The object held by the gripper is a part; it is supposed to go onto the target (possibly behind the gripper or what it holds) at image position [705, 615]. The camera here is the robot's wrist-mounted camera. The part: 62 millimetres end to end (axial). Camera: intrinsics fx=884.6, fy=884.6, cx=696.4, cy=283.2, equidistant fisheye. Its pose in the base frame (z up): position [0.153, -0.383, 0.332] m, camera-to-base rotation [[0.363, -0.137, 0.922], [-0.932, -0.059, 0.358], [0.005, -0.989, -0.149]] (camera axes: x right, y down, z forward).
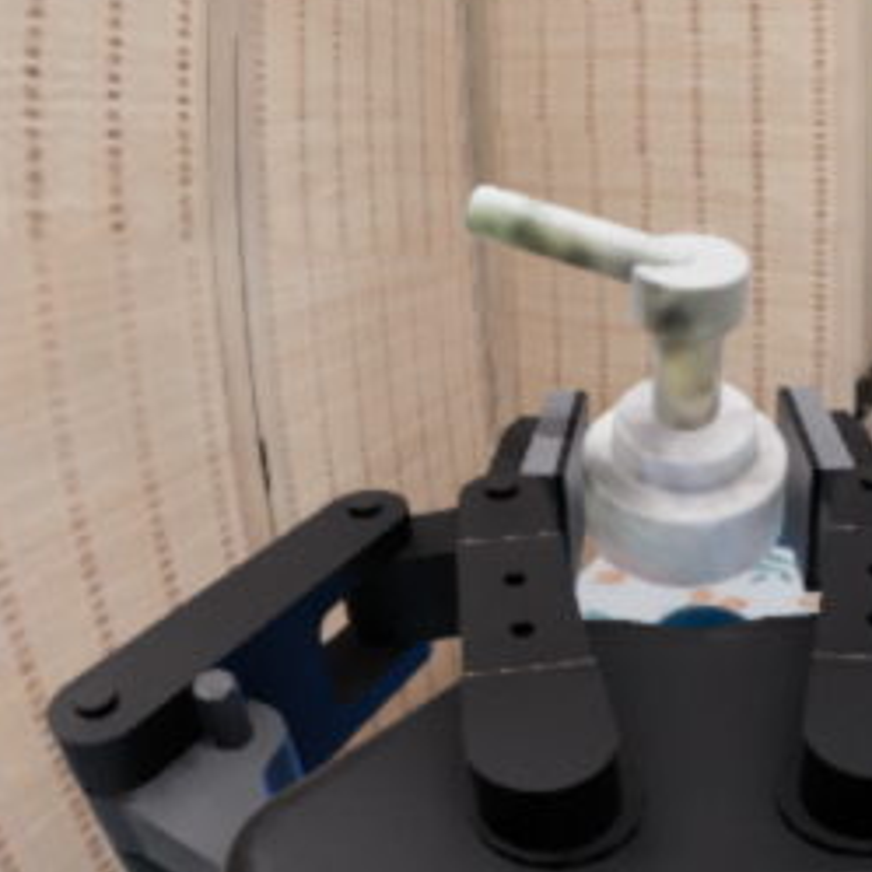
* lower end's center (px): (682, 517)
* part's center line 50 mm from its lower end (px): (690, 275)
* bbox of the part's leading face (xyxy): [583, 455, 781, 590]
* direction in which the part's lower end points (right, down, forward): [-0.03, 0.88, 0.48]
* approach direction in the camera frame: [-0.01, 0.99, 0.15]
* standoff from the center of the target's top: 19.4 mm
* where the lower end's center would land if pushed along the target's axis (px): (682, 608)
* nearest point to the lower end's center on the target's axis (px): (706, 523)

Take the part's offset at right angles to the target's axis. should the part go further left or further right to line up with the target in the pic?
further right

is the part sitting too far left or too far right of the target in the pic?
too far left

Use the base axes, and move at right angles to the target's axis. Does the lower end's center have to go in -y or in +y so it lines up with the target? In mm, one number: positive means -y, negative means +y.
4.9

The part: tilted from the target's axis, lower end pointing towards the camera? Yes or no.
no

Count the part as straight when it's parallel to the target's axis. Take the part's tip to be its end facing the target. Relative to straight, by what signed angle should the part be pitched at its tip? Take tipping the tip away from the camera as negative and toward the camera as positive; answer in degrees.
+20.1°

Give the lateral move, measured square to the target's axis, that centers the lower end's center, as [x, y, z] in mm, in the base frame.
[-0.9, -4.9, 0.0]

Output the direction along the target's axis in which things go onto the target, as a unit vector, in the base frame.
[0.00, 0.00, -1.00]

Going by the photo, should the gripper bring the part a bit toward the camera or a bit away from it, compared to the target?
A bit toward the camera, 2.6 mm.

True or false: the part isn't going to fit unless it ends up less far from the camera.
True

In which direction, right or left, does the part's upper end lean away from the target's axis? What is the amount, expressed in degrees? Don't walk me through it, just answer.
right, 1.5°

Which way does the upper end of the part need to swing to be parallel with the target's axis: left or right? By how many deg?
left, 1.5°
